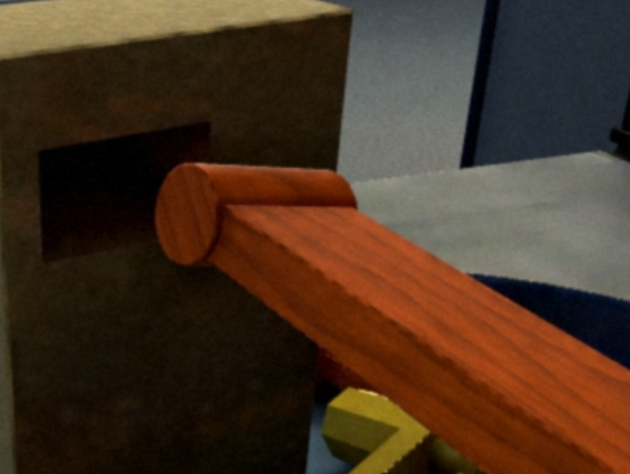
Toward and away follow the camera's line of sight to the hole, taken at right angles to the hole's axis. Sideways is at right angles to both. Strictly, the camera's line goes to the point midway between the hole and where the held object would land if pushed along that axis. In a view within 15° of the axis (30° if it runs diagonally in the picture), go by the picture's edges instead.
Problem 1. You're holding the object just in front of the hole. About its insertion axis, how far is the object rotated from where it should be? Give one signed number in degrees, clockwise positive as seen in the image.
+13°
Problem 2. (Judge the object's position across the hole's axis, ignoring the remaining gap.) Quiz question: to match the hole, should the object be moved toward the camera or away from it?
Toward it
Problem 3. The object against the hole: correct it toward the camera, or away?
toward the camera
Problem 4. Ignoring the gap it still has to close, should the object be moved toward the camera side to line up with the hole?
Yes
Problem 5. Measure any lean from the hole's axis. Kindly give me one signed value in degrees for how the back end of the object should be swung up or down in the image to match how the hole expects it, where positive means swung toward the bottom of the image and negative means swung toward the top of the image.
-3°
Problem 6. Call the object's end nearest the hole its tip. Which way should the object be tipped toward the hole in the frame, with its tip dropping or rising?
dropping
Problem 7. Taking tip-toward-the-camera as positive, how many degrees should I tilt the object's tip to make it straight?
-5 degrees
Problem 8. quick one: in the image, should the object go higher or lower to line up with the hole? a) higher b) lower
b
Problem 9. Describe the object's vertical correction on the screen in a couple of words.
Move it down
